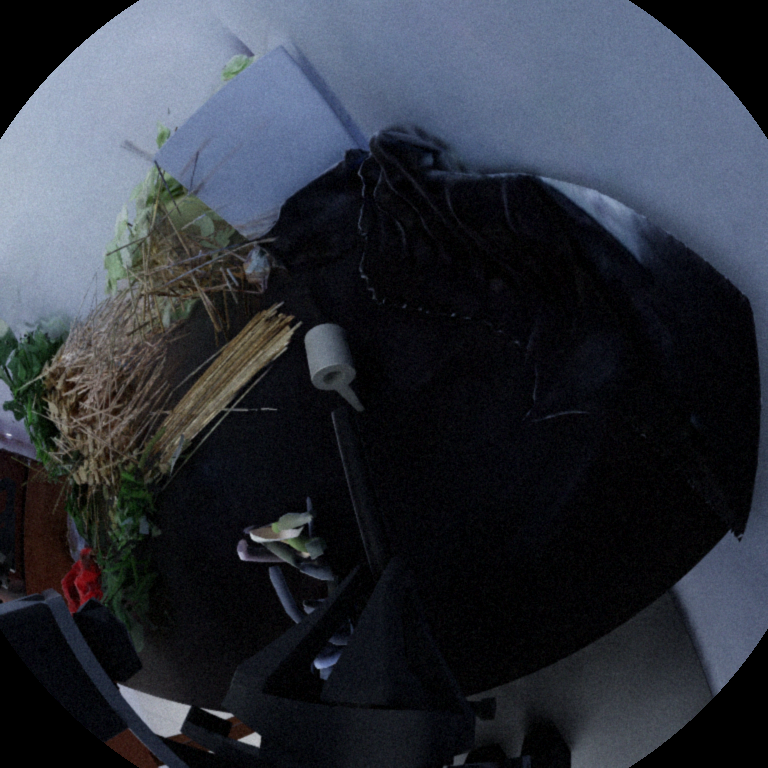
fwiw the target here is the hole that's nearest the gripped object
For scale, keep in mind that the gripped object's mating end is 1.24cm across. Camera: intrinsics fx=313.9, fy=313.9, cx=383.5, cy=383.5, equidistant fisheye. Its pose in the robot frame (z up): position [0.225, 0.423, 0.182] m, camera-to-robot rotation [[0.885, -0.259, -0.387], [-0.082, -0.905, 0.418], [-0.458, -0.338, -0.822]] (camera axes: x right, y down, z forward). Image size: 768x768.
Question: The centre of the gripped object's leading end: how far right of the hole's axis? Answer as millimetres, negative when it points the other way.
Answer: +0.3

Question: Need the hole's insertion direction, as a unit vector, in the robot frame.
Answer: [-0.22, 0.98, 0.00]

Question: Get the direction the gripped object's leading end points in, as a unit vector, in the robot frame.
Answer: [-0.22, 0.98, -0.01]
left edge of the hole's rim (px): (322, 380)

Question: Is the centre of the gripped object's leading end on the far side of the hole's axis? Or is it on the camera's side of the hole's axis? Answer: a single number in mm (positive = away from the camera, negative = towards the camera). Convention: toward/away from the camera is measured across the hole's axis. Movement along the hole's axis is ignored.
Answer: +2.0
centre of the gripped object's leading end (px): (342, 411)

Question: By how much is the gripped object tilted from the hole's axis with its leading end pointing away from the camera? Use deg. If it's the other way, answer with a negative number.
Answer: +0.4

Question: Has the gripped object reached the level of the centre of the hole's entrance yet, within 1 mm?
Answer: no
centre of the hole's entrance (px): (334, 377)
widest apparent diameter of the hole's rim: 23 px
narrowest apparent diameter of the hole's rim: 12 px
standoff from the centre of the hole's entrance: 21.0 mm
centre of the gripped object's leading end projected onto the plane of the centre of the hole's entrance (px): (335, 379)
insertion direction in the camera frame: [-0.28, -0.82, 0.49]
